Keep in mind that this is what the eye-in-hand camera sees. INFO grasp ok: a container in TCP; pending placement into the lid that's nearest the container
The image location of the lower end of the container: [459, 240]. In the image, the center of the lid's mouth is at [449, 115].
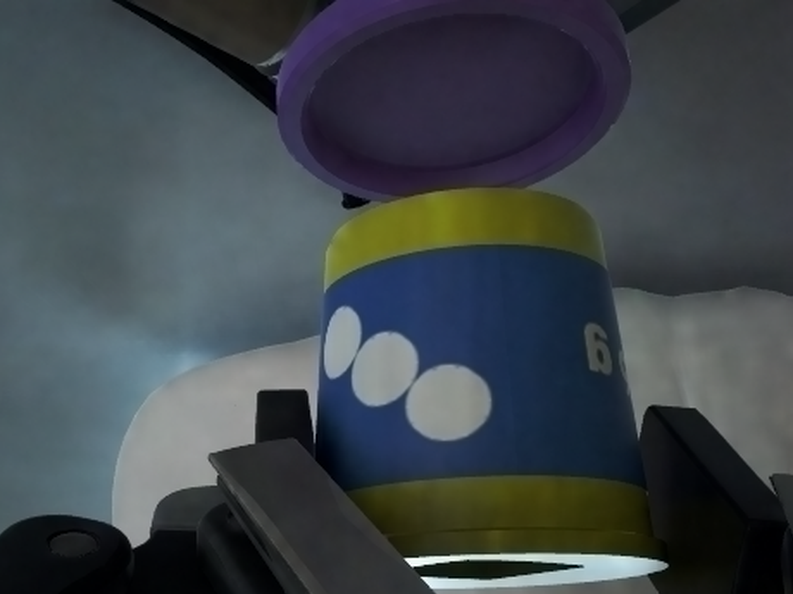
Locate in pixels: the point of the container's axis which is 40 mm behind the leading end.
[475, 520]
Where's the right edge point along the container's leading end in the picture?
[600, 228]
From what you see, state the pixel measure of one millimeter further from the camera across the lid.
4.1
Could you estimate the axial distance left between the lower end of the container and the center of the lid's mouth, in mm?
21 mm
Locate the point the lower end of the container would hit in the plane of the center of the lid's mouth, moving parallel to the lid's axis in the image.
[450, 117]
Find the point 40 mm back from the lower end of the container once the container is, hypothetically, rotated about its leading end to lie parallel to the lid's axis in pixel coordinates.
[480, 510]
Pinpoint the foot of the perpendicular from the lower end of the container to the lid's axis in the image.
[459, 238]
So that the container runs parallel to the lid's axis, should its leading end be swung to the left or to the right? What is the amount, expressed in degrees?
Left, 1 degree
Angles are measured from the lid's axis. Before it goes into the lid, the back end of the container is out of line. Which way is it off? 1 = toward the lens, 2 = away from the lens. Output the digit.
2
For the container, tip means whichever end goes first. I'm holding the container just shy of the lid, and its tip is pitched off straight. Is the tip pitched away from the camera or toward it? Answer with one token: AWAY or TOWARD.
TOWARD
